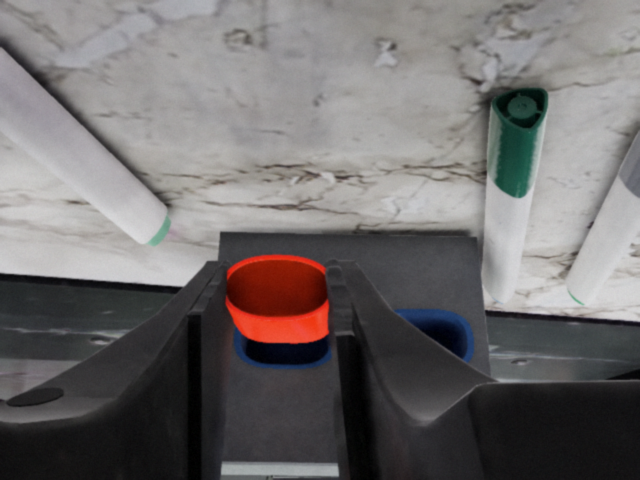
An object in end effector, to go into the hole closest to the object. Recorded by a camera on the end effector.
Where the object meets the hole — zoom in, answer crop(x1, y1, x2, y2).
crop(190, 210, 390, 410)
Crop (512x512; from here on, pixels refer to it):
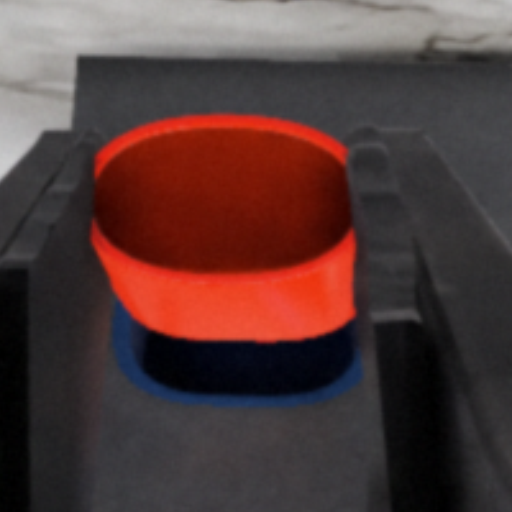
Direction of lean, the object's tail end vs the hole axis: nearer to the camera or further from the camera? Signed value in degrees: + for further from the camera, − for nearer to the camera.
-7
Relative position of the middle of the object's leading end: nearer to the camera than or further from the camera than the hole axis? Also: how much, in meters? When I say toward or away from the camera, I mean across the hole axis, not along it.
0.0002 m nearer
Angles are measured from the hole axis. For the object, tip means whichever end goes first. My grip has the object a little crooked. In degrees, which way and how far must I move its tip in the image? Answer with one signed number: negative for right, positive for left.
2°
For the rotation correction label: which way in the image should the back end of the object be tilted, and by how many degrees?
Right, 2°
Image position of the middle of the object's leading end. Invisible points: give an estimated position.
[243, 262]
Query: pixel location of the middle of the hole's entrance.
[244, 324]
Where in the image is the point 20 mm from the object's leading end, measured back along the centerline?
[231, 223]
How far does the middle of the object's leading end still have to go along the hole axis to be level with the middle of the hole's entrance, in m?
0.0246 m
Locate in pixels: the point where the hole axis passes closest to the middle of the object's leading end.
[238, 261]
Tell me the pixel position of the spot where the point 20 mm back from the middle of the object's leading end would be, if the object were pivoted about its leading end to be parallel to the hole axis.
[237, 197]
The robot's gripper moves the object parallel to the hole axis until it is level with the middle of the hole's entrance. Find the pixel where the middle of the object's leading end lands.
[249, 325]
